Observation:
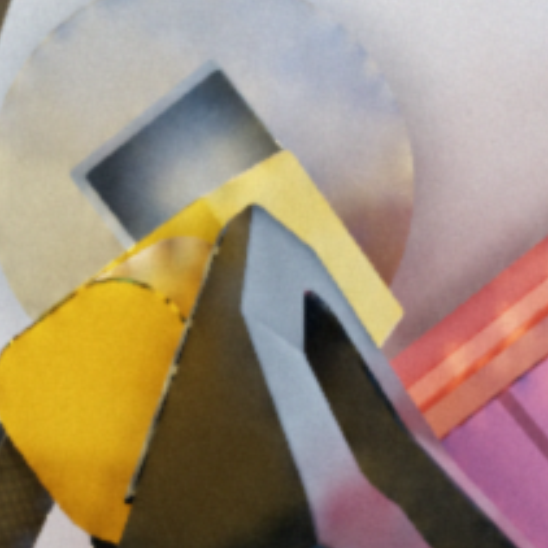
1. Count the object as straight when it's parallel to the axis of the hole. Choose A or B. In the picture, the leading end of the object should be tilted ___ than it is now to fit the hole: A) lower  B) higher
A
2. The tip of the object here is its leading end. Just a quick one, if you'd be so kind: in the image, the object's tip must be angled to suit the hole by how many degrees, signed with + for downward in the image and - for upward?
+12°
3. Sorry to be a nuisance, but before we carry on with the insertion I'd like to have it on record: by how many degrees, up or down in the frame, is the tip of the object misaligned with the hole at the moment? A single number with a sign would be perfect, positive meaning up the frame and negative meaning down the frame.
+12°
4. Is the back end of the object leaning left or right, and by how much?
Left, 16°
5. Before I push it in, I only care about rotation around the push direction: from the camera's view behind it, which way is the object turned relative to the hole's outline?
Clockwise
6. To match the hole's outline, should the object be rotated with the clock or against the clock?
against
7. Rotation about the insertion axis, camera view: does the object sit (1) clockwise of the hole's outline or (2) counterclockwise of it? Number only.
1
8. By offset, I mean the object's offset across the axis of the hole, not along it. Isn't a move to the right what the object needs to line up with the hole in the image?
No
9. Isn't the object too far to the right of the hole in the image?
Yes
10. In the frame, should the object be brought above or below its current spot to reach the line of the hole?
Above
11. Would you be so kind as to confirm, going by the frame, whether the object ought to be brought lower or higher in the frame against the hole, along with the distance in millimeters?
Higher, 14.9 mm
